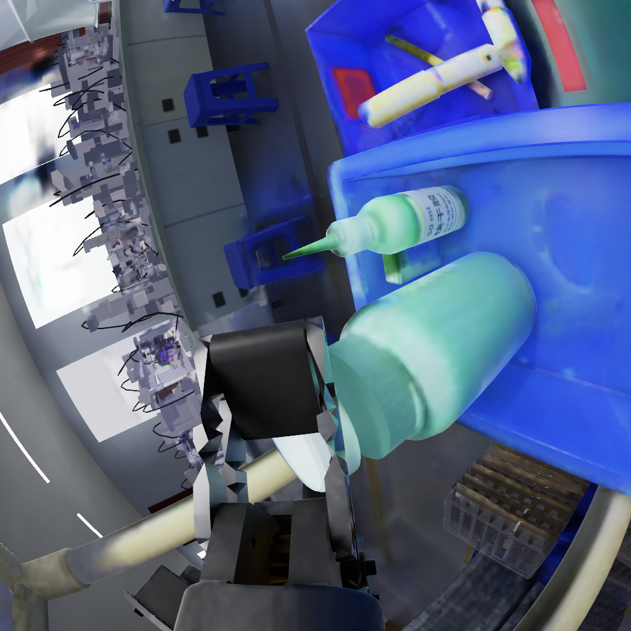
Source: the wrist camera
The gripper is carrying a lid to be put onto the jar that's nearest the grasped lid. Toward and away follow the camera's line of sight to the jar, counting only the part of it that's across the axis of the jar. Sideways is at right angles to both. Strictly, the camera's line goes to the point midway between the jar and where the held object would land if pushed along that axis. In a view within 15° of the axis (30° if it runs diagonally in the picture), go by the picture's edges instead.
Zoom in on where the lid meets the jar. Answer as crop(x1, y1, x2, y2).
crop(220, 310, 450, 540)
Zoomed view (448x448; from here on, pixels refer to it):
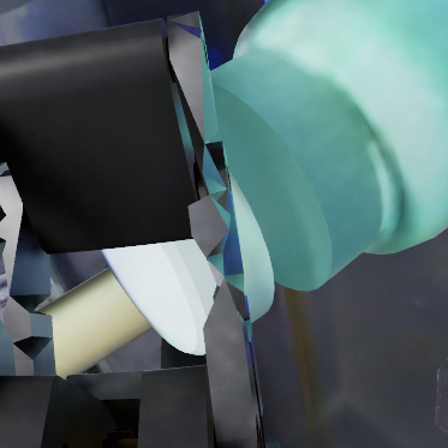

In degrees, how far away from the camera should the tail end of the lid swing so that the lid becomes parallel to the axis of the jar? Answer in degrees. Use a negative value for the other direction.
1

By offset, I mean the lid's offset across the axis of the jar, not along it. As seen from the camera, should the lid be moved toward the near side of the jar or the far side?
near

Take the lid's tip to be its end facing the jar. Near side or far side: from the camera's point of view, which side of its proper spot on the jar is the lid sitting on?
Far side

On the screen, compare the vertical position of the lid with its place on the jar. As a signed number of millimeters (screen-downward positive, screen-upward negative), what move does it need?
+3.9 mm

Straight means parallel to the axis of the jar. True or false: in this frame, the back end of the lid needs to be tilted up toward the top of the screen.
False
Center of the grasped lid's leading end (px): (188, 207)
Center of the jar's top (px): (243, 191)
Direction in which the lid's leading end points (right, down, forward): [0.82, -0.34, 0.46]
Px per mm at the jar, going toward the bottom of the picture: 4.0
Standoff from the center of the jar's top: 11.2 mm
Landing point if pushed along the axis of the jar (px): (223, 186)
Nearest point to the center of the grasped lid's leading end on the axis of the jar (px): (207, 214)
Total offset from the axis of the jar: 10.4 mm
